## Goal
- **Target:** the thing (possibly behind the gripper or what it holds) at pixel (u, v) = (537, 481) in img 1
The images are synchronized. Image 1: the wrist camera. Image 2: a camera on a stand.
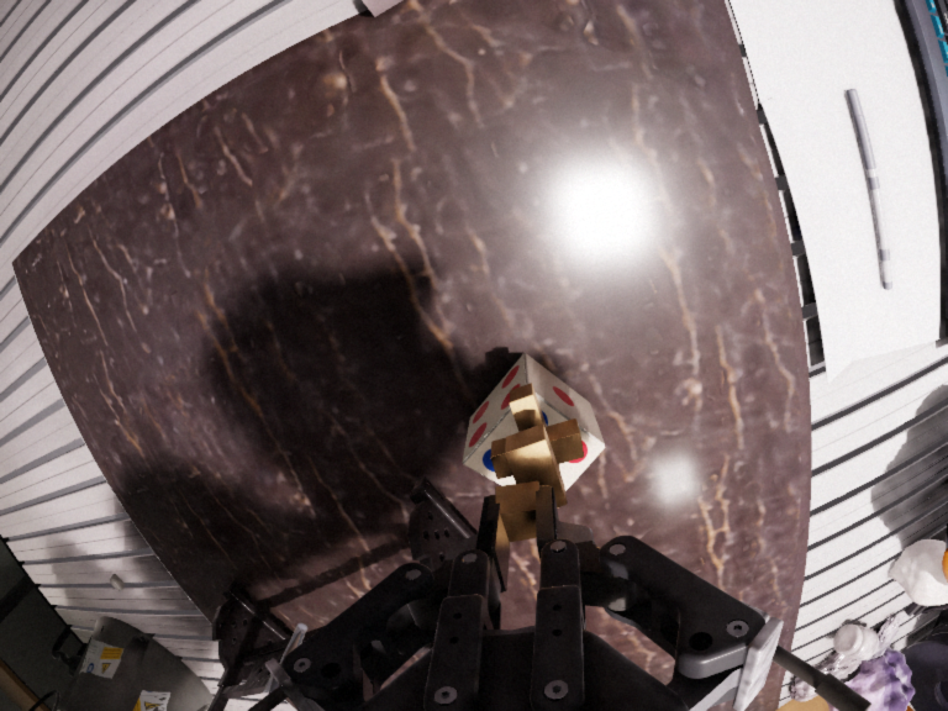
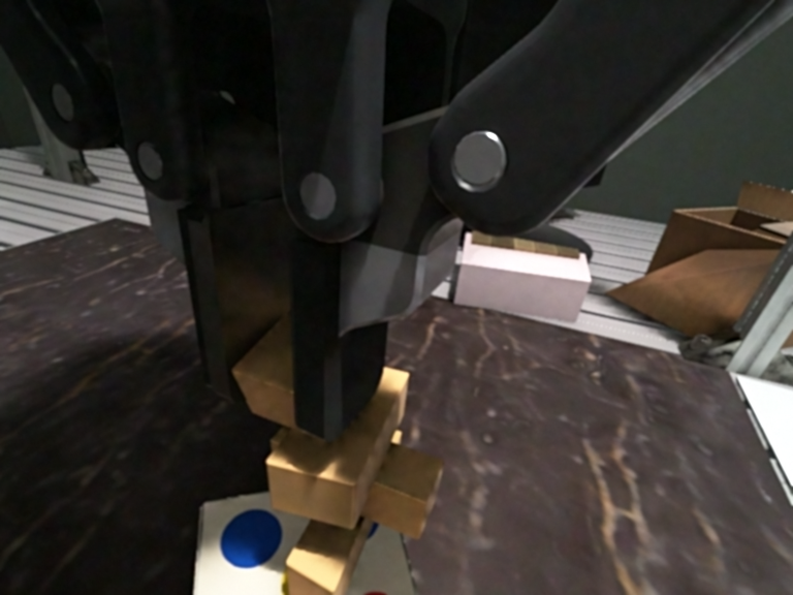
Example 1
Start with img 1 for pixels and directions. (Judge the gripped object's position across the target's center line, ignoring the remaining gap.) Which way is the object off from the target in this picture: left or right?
left

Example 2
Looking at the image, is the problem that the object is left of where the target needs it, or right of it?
It's left of it.

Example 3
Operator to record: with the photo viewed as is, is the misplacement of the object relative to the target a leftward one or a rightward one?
Leftward

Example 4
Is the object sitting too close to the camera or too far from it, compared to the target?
Too far

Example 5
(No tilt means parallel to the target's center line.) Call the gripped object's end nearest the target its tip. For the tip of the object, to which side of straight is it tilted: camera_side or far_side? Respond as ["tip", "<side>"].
["tip", "camera_side"]

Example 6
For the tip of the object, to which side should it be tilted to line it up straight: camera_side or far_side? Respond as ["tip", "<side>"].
["tip", "far_side"]

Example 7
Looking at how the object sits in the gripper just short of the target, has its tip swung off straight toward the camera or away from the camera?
Its tip has swung 15° toward the camera.

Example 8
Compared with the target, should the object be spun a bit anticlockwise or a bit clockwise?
anticlockwise

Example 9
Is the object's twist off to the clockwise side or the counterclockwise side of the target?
clockwise

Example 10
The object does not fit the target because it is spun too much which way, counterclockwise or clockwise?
clockwise
